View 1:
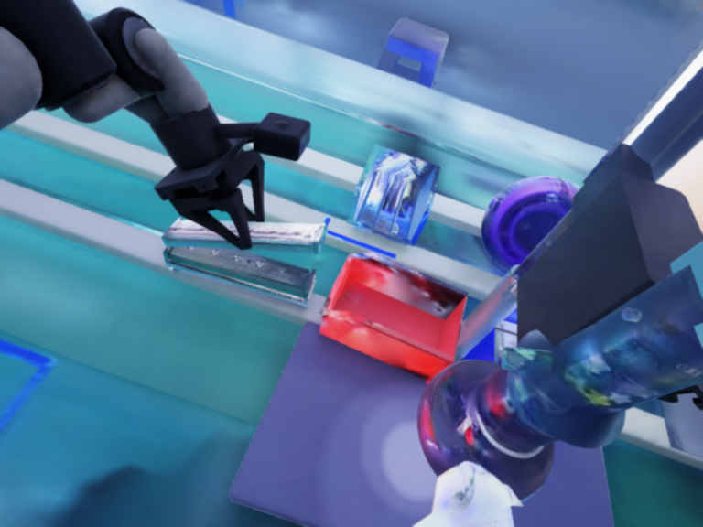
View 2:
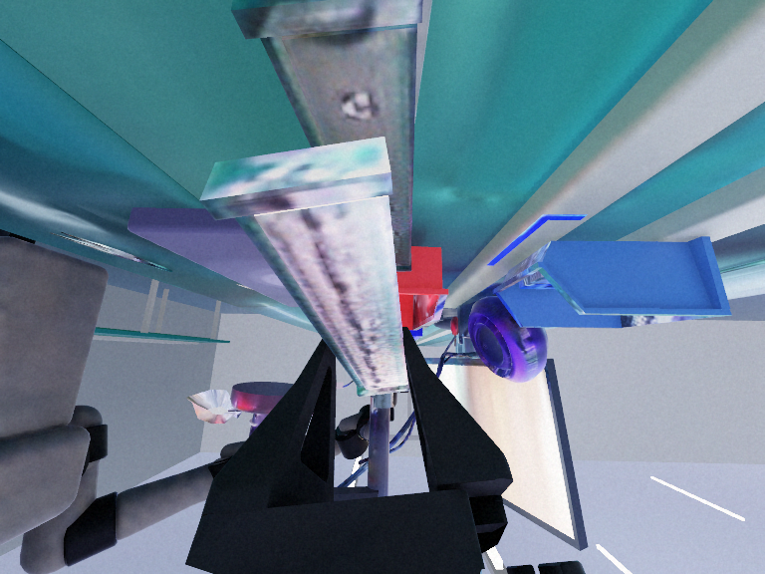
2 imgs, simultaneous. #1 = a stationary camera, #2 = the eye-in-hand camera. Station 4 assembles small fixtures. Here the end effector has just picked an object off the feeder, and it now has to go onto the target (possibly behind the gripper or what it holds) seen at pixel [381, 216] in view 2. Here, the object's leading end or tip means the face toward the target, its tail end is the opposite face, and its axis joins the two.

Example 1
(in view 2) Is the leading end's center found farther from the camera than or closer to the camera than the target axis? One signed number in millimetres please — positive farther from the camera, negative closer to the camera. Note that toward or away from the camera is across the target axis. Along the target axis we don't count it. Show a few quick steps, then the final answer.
View 2: leading end at (363, 324), target at (381, 216)
View 1: leading end at (246, 239), target at (243, 260)
Let g be the gap along the axis, d the offset away from view 2's camera, and s the offset to the right in view 2
s ≈ -8.0 mm
In view 2 it looks 53.2 mm out along the axis: 0.88 g + 0.47 d + 0.01 s = 53.2
In view 1 it looks 3.9 mm across the axis (right is positive): 0.87 d + 0.5 s = 3.9
Solving: g = 55.7 mm, d = 9.1 mm
=> 9.1
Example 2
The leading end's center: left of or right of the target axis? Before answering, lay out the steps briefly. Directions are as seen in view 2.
Leading end at (363, 324), target at (381, 216)
Gap along the axis ≈ 55.6 mm
Pushed straight on, it lands at (366, 223)
Its miss has a component of 14.9 px left
Scale that way ≈ 1.85 px/mm
Offset = 14.9 / 1.85 = 8.1 mm
=> Left
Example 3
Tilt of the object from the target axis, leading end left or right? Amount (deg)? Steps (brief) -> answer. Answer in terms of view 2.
Leading end at (363, 324)
10 mm back along its center line: (364, 342)
If it were straight, that would be at (362, 344)
The difference has a component of 1.9 px right
At about 2.03 px/mm, that's 1.9 / 2.03 = 0.9 mm
Its tail end leans asin(0.9 / 10) = 5° that way, so its leading end points left
=> Left, 5 degrees
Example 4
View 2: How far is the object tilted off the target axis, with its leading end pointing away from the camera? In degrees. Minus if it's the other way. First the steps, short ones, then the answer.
If it were straight, the object would be seen about 84° from end-on
It's seen about 64° from end-on
Its tail end leans 84 - 64 = 20° closer to the camera, so its leading end points farther from the camera
=> 20
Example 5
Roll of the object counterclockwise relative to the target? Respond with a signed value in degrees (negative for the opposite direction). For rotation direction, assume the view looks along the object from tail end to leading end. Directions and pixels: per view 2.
0
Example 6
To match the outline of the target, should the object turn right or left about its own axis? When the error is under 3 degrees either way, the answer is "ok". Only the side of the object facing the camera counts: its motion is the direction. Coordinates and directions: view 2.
ok
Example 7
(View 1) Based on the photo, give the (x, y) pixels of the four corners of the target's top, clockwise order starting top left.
(184, 232), (310, 269), (303, 289), (171, 251)
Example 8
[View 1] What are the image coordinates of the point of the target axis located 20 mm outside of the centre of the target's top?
(242, 250)
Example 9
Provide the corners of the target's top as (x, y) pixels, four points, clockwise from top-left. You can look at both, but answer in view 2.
(279, 41), (419, 28), (411, 266), (371, 266)
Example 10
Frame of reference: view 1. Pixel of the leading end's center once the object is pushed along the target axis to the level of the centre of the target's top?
(246, 267)
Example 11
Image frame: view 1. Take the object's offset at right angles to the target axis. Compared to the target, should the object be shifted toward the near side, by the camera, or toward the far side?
Toward the far side, 11.5 mm.
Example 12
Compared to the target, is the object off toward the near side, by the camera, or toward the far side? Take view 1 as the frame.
Toward the near side, 11.5 mm.
